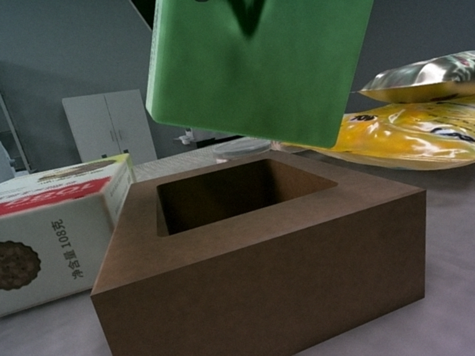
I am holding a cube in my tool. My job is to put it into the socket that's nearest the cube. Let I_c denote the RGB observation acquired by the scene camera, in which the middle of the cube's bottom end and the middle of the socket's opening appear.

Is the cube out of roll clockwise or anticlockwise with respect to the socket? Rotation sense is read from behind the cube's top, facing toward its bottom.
anticlockwise

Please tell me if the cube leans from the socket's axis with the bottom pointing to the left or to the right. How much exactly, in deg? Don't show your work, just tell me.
left, 20°

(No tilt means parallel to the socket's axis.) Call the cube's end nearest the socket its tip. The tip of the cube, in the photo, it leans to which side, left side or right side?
left

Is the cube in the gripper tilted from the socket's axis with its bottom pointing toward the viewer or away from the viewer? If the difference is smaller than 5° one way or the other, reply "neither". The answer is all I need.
neither
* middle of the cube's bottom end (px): [227, 127]
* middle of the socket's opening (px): [231, 185]
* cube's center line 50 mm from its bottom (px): [247, 6]
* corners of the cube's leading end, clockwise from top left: [145, 110], [261, 129], [339, 151], [151, 122]
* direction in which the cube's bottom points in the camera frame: [-0.18, 0.96, 0.23]
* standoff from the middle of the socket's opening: 26.7 mm
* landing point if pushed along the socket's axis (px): [237, 183]
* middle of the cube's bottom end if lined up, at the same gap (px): [220, 129]
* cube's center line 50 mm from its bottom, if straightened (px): [204, 4]
